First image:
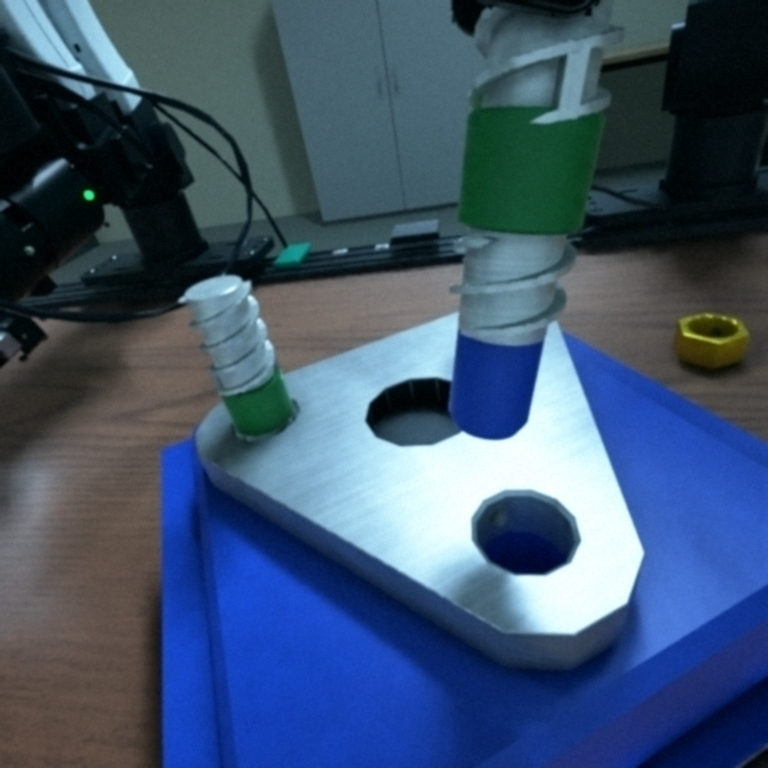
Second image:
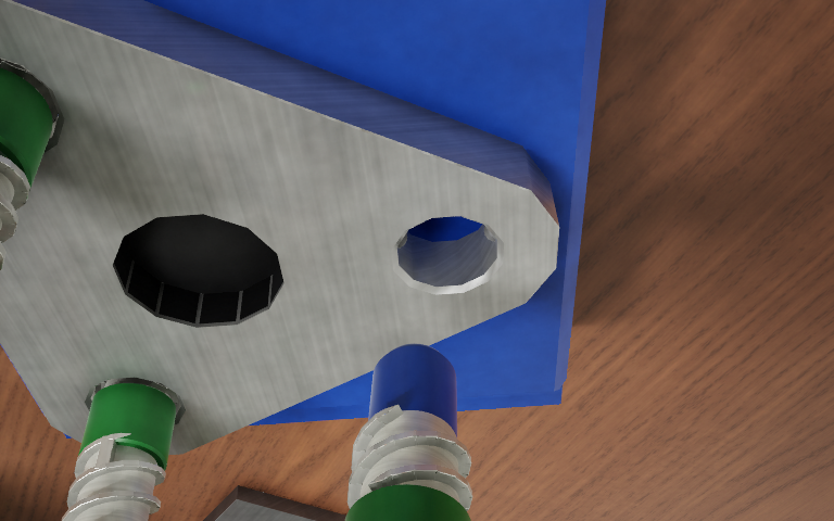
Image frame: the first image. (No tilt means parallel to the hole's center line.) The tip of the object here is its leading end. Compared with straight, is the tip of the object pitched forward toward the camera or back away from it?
The tip is pitched forward toward the camera.
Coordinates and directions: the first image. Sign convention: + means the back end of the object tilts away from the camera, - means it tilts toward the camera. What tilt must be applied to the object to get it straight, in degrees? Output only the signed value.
-10
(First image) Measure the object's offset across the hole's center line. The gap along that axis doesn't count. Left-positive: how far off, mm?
7.1 mm
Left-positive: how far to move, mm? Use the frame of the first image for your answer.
-7.1 mm
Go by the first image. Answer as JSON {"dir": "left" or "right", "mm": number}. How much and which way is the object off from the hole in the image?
{"dir": "left", "mm": 7.1}
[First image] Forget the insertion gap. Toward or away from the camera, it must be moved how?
Toward the camera
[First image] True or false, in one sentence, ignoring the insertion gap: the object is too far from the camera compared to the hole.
True, it is too far from the camera.
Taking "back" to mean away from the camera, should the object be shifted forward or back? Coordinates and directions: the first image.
forward
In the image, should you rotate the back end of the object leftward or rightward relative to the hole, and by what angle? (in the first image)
Leftward, 10°
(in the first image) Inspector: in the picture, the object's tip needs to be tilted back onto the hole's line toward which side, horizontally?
Right
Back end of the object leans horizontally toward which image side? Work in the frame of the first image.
Right
